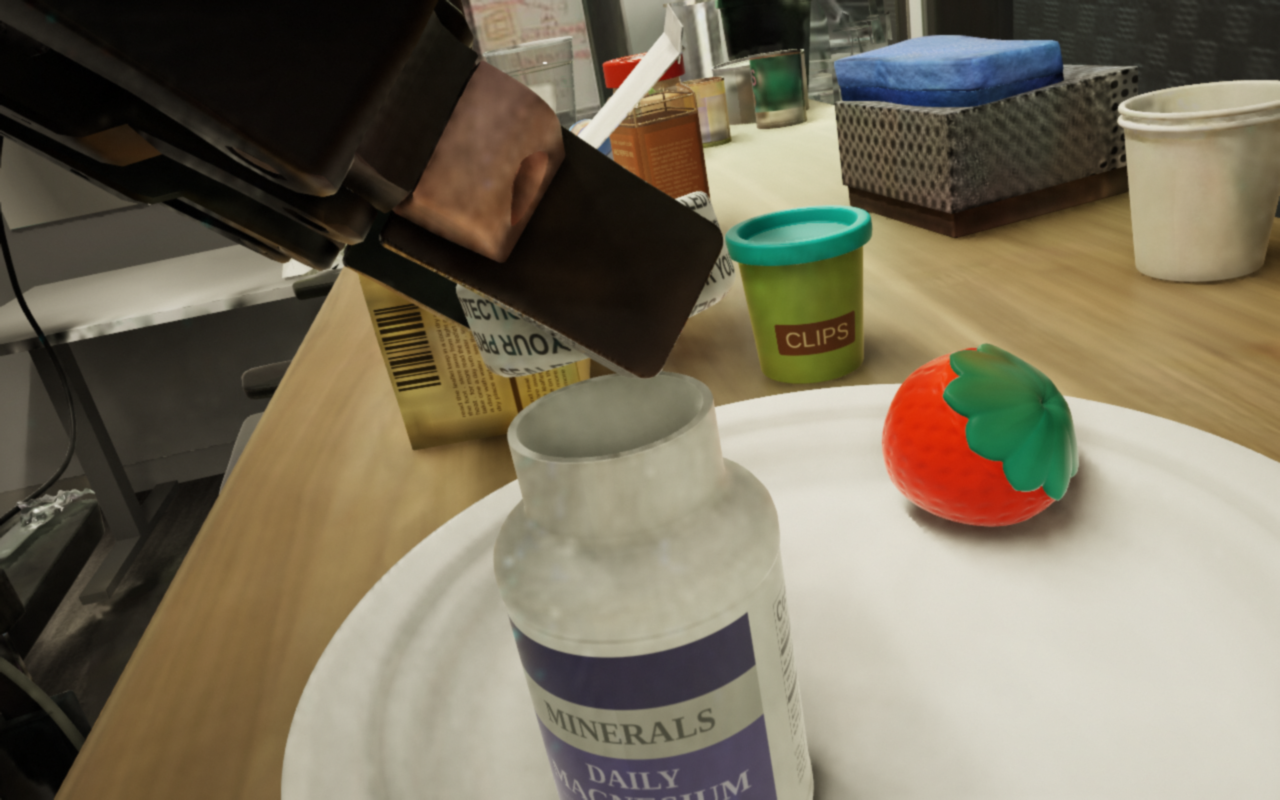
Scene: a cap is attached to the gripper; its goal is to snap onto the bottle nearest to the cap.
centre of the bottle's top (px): [609, 412]
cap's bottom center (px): [615, 332]
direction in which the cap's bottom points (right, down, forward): [0.34, 0.92, 0.19]
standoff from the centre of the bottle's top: 11.8 mm
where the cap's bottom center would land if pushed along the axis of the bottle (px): [629, 402]
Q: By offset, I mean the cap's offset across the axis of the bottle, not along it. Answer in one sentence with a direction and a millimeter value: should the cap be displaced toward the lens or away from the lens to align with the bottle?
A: It should be displaced 2.0 mm toward the lens.
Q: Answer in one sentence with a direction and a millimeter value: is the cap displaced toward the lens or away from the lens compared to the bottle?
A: It is displaced 2.0 mm away from the lens.
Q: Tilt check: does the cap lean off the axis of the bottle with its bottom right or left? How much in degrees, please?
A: right, 9°
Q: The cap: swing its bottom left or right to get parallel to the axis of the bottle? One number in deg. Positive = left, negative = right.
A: +9
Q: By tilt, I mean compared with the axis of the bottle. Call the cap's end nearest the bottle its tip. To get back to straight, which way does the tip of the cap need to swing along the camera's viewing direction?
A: Away from the camera
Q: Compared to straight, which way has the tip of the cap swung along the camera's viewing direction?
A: Toward the camera
